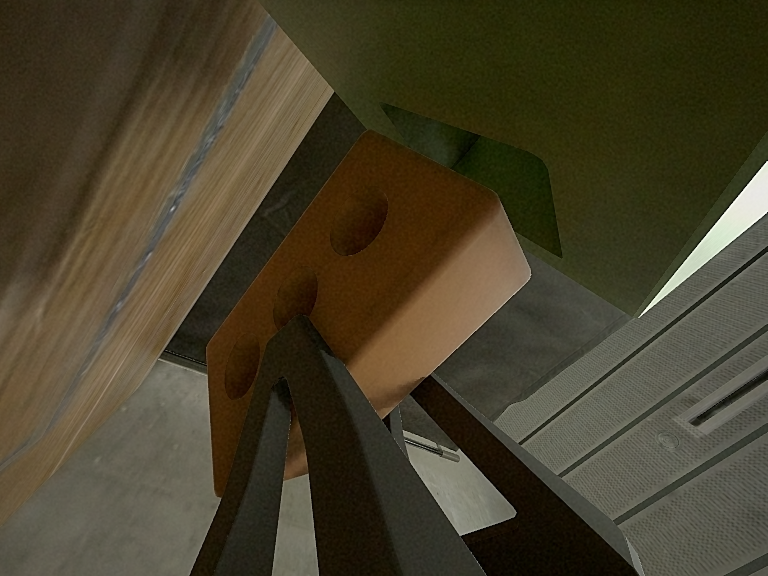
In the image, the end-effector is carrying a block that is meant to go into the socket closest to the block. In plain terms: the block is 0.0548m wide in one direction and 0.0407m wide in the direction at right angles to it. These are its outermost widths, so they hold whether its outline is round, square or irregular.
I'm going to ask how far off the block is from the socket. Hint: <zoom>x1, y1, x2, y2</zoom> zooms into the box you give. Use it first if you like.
<zoom>260, 10, 650, 400</zoom>
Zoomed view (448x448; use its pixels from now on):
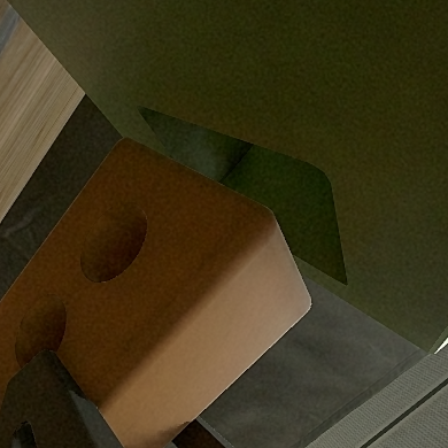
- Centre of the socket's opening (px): (238, 193)
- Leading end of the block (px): (218, 213)
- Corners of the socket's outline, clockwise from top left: (132, 103), (328, 169), (348, 287), (205, 202)
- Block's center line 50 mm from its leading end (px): (98, 350)
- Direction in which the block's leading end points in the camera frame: [0.65, -0.73, -0.22]
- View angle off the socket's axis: 75°
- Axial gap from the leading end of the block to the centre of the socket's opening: 7.7 mm
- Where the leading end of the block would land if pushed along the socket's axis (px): (239, 188)

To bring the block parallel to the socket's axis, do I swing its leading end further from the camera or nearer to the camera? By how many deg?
0°

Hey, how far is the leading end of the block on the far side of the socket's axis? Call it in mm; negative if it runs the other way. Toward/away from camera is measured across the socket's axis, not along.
-3.8

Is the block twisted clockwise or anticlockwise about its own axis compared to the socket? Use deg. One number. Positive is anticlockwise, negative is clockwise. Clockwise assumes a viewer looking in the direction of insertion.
+1

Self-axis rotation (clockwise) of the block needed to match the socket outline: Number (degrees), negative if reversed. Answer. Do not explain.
+1

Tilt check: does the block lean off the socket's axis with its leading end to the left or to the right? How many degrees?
Right, 1°
